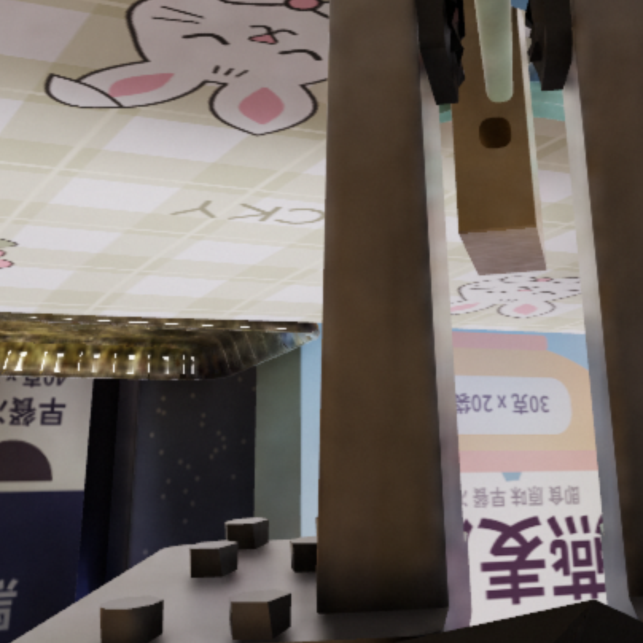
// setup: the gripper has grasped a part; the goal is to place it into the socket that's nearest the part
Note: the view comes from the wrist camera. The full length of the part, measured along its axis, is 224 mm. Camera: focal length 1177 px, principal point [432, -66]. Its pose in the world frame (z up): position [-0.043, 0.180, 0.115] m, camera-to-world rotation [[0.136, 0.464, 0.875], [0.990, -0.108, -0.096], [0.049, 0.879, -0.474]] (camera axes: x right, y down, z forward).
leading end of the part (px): [499, 91]
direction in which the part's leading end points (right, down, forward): [0.08, 0.46, 0.88]
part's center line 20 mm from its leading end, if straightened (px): [489, 51]
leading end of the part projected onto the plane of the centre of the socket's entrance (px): [507, 122]
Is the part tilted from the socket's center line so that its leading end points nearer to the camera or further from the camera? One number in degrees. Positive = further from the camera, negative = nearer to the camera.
1
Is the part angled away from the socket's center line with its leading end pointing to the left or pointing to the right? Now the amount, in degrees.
3° left
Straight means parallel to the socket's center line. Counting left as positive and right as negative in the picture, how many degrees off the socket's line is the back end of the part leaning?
-3°
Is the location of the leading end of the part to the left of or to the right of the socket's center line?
right
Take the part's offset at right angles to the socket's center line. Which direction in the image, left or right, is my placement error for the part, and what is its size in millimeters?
Right, 3 mm
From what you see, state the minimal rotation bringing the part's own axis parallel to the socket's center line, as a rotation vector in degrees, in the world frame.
[0, 0, 3]
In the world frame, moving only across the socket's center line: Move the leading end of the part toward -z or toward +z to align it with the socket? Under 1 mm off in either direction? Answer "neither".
+z
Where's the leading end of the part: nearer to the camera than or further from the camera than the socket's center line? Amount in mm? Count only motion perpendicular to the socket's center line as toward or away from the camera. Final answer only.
1 mm further
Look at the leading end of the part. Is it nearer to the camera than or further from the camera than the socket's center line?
further
